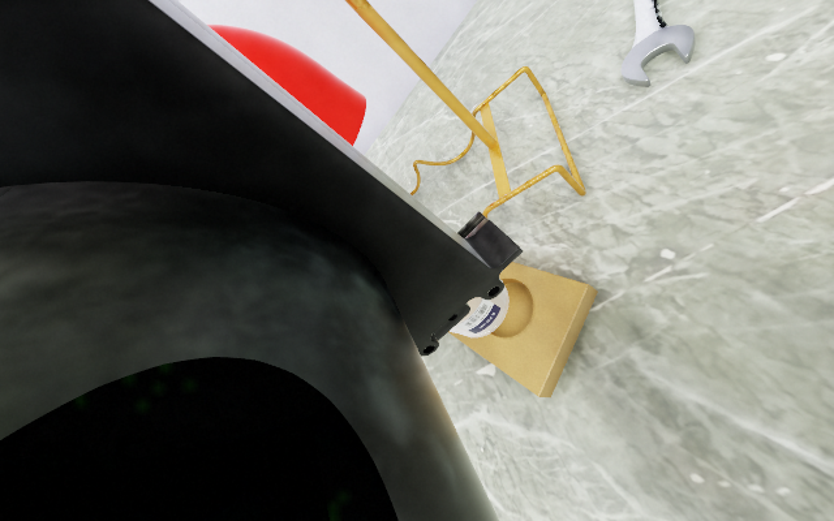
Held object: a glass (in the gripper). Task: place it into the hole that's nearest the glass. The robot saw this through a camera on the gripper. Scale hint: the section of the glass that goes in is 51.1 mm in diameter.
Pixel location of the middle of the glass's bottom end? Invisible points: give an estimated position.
[478, 305]
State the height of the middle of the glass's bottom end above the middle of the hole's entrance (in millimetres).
48.1
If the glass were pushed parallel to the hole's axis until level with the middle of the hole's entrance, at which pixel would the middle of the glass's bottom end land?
[512, 318]
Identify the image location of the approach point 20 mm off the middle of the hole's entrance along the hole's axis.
[491, 301]
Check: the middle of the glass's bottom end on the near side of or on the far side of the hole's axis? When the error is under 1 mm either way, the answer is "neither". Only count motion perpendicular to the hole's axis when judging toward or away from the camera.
near side
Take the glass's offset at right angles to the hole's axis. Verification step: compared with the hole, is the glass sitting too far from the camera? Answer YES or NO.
NO
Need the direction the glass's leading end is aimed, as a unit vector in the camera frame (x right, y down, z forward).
[0.68, 0.45, 0.58]
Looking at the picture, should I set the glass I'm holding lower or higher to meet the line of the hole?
higher
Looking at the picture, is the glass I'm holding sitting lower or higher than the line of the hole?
lower
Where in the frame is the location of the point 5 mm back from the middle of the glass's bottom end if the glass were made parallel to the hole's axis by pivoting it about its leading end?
[474, 304]
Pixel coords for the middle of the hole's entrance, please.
[504, 307]
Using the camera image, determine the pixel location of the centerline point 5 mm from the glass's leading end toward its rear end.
[475, 303]
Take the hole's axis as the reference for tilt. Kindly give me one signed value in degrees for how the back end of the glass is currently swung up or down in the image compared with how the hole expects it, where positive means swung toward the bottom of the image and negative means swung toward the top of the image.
-8°
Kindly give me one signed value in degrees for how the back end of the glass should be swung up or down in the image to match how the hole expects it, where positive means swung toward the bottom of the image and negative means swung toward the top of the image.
+8°
